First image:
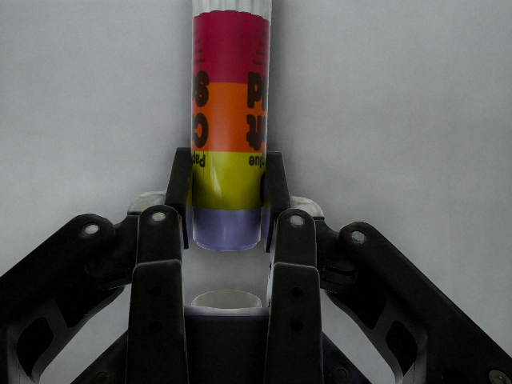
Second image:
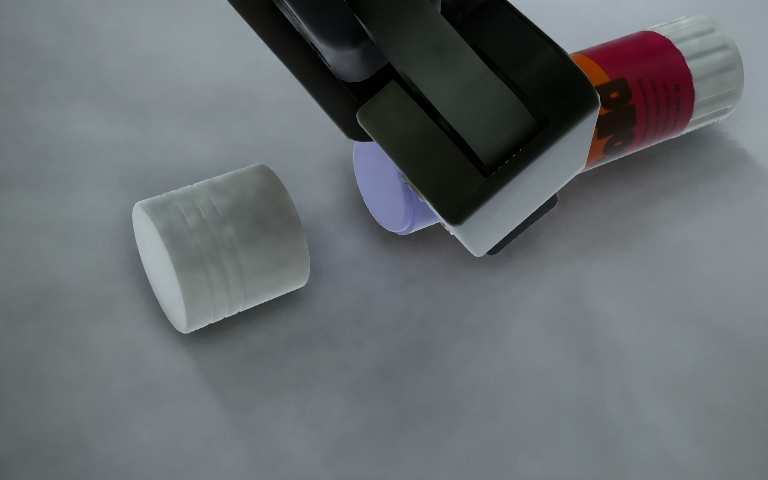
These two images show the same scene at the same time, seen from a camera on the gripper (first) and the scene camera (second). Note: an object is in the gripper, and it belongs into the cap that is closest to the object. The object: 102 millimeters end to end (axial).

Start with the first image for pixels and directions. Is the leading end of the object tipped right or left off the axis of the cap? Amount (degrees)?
left, 1 degree
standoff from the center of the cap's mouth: 25.6 mm
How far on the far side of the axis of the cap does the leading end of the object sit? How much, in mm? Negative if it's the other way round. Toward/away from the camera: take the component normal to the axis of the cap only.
-1.9
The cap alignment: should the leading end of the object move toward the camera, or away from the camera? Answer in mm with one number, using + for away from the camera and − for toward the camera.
1.9
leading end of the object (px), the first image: (226,243)
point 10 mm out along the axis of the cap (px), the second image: (318,211)
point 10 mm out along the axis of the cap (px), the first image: (226,279)
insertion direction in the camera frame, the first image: [-0.02, 0.99, 0.11]
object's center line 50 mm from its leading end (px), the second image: (550,121)
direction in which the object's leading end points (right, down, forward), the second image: [-0.86, 0.33, -0.40]
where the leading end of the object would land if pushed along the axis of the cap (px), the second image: (278,218)
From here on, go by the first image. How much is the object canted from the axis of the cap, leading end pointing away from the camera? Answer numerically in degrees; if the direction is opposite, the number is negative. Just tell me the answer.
0
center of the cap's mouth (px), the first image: (226,302)
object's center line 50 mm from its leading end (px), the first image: (229,117)
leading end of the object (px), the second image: (377,183)
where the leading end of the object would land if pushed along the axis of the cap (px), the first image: (226,304)
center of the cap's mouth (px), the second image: (278,225)
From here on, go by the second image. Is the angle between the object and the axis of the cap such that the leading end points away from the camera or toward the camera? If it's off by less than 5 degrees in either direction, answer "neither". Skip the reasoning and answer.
neither
